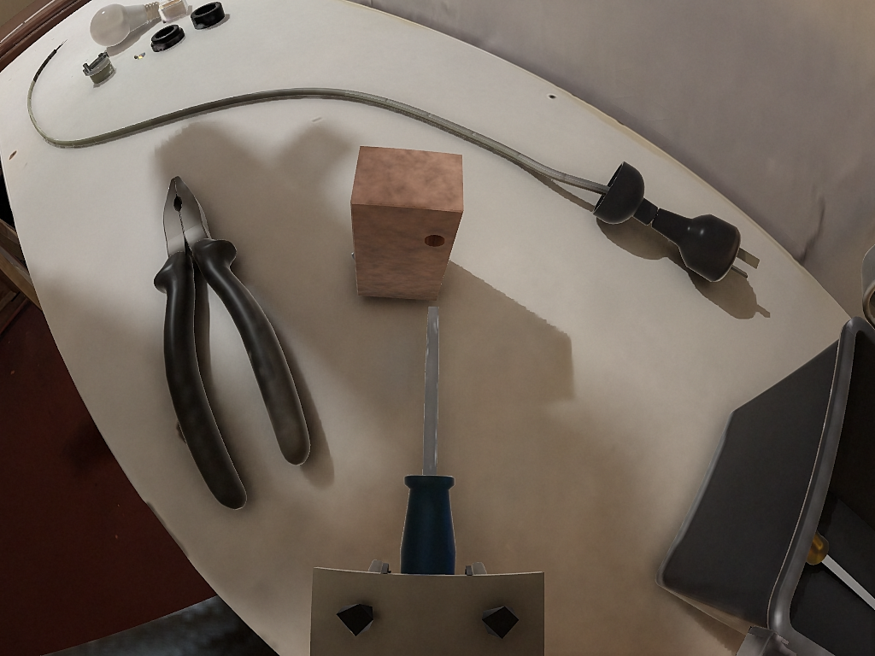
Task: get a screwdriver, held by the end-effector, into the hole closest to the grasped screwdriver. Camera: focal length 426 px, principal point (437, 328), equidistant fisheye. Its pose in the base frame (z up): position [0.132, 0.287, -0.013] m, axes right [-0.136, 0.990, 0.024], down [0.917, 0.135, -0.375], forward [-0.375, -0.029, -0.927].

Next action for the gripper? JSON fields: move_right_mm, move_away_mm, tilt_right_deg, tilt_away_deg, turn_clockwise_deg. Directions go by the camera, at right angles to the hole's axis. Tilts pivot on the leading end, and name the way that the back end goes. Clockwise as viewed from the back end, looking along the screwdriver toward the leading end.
{"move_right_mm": -0.2, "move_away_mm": -6.0, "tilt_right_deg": 0, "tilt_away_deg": -1, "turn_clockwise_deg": 0}

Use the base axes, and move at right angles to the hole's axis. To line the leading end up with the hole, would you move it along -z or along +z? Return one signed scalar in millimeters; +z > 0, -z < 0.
6.0

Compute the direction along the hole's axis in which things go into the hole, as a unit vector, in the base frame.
[-0.99, -0.12, 0.00]

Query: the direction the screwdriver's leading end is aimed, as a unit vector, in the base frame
[-0.99, -0.12, 0.02]

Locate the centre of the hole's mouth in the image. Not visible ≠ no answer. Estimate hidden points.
(434, 240)

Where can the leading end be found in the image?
(433, 306)

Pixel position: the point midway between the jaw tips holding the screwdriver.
(427, 591)

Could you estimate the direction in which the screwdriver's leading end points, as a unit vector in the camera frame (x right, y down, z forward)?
[0.02, -0.93, 0.36]

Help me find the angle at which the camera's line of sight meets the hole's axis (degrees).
56°

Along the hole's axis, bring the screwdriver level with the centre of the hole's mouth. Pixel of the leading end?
(434, 248)

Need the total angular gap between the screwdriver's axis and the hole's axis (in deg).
1°
